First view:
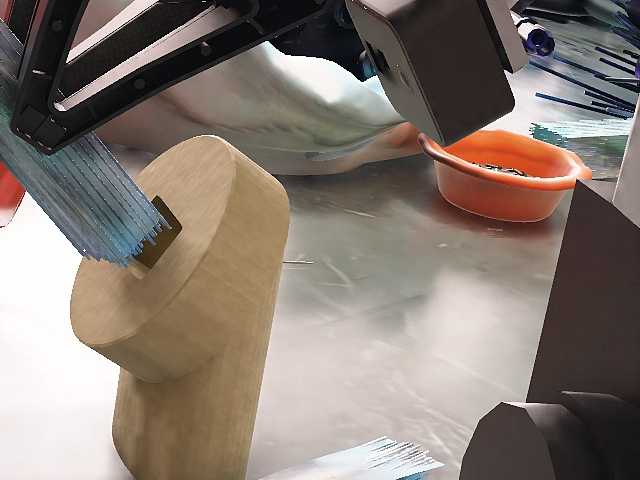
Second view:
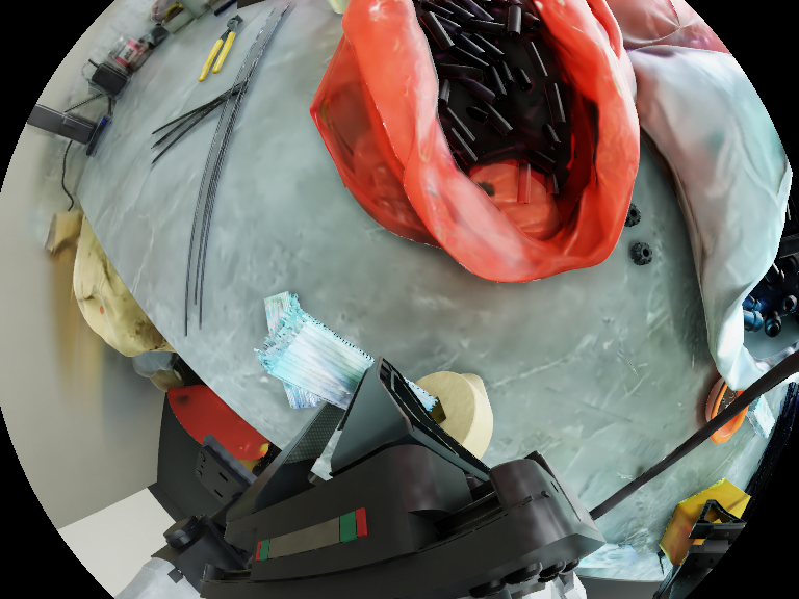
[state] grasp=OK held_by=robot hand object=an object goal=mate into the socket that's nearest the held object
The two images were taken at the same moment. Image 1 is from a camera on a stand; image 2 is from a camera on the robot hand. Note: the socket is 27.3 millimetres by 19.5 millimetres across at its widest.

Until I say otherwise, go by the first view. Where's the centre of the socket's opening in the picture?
[148, 237]

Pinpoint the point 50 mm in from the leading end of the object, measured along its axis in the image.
[17, 110]

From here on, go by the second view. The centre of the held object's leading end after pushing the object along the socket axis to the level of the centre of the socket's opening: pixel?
[421, 414]

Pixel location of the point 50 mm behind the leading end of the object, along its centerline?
[362, 383]

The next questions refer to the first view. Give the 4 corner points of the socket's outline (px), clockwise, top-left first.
[157, 193], [184, 227], [139, 283], [114, 246]

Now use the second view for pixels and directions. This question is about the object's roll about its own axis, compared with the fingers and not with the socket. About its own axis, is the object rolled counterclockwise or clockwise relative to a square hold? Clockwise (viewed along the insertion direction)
Counterclockwise

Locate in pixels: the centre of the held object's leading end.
[418, 411]

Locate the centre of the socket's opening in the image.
[424, 419]

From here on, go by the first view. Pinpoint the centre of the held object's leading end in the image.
[128, 244]

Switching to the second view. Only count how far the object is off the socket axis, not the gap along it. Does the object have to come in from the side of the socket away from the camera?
Yes

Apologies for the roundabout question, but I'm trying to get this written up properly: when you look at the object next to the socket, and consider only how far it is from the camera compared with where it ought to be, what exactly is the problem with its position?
It's too far from the camera

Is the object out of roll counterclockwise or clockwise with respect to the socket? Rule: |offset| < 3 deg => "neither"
Counterclockwise

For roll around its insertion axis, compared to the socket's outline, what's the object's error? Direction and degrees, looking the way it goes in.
Counterclockwise 21°

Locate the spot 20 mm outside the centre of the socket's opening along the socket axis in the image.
[402, 404]

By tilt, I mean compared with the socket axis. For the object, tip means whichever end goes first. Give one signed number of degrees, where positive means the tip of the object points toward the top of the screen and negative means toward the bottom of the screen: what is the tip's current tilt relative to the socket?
6

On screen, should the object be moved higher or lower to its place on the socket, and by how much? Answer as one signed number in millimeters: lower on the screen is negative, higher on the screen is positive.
-2 mm

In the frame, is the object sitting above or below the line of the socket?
Above

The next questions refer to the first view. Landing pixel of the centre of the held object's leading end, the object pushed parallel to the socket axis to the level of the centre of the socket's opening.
[138, 250]

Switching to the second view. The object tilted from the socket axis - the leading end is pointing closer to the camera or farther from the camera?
Farther

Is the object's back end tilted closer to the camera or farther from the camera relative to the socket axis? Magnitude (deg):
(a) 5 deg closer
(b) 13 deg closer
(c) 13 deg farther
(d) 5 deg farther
b

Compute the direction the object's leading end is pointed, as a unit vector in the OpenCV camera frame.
[0.57, 0.54, 0.62]
